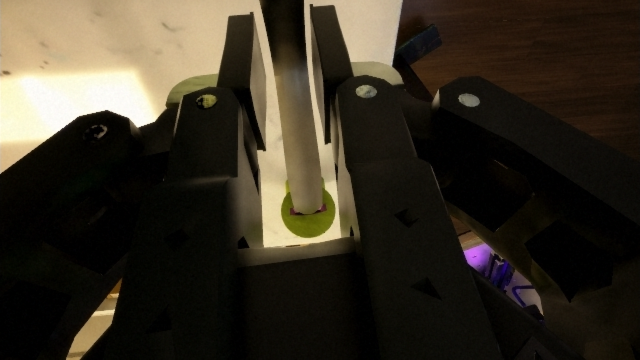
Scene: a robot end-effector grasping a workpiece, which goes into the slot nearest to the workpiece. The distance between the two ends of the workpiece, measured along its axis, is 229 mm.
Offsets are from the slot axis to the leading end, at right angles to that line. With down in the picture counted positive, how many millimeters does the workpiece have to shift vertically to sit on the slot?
-2 mm
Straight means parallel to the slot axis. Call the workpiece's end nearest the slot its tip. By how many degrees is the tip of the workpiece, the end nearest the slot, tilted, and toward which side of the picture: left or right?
4° to the right
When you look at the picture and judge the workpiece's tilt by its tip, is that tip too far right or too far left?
The tip is too far right.
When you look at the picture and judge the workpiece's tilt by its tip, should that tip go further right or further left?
The tip should go further left.
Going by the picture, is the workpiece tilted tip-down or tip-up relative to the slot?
tip-down
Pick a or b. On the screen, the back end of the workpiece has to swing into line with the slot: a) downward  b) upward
a
